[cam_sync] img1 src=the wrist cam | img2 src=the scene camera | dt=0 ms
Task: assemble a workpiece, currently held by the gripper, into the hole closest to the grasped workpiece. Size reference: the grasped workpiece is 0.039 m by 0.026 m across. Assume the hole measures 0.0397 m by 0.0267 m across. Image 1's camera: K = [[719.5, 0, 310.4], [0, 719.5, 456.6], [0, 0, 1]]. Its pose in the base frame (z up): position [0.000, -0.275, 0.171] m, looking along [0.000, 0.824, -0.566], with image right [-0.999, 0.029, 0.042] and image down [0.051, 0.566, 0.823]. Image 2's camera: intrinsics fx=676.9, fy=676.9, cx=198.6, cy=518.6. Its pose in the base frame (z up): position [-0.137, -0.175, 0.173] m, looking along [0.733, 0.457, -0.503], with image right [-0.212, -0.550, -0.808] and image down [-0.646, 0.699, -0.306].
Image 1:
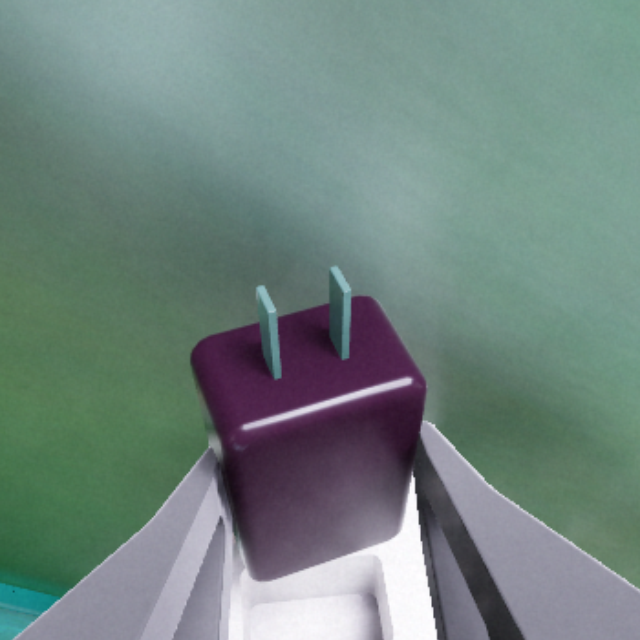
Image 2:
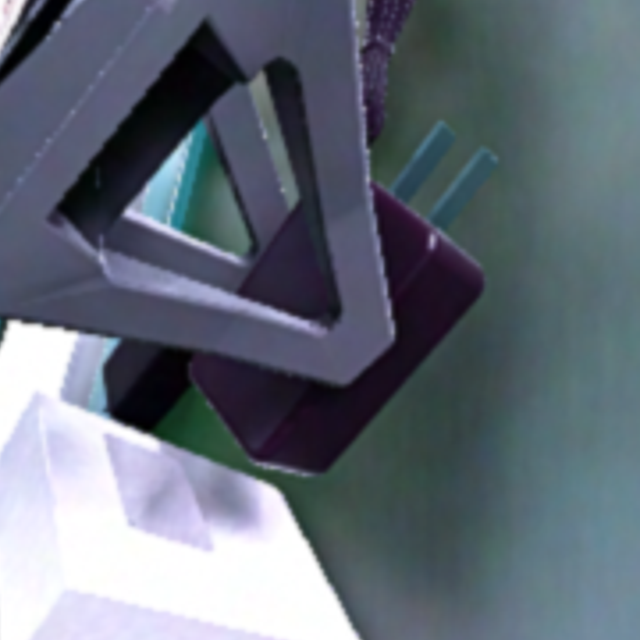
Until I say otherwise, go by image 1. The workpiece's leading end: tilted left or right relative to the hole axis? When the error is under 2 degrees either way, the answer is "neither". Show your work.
Leading end at [312, 520]
50 mm back along its center line: [307, 391]
If it were straight, that would be at [304, 391]
The difference has a component of 2.4 px right
At about 5.26 px/mm, that's 2.4 / 5.26 = 0.5 mm
Its tail end leans asin(0.5 / 50) = 1° that way, so its leading end points left
Final answer: neither
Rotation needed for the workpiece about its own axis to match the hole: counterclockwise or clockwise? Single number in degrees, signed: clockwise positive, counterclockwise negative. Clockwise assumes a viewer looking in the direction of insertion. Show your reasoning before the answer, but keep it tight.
Across its leading end, its midline runs from [243, 543] to [378, 498]
Matched to the hole, that would run from [240, 527] to [383, 514]
So it's rolled about 14° counterclockwise
Final answer: 14
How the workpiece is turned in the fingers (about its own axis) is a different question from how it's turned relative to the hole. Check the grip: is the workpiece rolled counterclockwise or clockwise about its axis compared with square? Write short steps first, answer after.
Across its leading end, its midline runs from [243, 543] to [378, 498]
Square in the fingers, that would run from [239, 523] to [384, 518]
So it's rolled about 18° counterclockwise
Final answer: Counterclockwise
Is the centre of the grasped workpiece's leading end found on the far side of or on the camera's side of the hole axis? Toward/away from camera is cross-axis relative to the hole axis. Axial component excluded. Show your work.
Image 1: leading end at [312, 520], hole at [315, 604]
Image 2: leading end at [248, 427], hole at [157, 490]
Let g be the gap along the axis, d the offset away from image 1's camera, and s the offset to the right in image 1
s ≈ 0.4 mm
In image 1 it looks 20.4 mm out along the axis: 0.39 g + 0.92 d = 20.4
In image 2 it looks 26.6 mm out along the axis: 0.89 g + 0.23 d - 0.4 s = 26.6
Solving: g = 27.3 mm, d = 10.6 mm
Final answer: Far side
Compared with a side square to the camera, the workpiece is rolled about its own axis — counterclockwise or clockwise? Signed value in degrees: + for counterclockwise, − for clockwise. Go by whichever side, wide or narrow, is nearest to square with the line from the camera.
18
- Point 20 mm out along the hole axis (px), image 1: [313, 572]
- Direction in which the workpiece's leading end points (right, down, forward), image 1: [0.02, 0.56, 0.83]
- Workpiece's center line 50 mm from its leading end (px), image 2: [382, 254]
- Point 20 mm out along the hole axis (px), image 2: [199, 433]
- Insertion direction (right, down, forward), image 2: [-0.55, 0.70, 0.46]
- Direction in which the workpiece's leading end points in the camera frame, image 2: [-0.55, 0.69, 0.47]
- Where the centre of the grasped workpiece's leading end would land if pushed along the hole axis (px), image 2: [190, 503]
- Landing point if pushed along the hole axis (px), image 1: [314, 569]
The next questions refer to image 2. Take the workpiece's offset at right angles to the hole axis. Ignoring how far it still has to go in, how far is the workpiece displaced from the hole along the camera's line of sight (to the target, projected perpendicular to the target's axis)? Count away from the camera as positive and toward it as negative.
+5.2 mm
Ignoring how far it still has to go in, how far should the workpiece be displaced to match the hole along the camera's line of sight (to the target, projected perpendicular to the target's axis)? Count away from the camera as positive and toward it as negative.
-5.2 mm
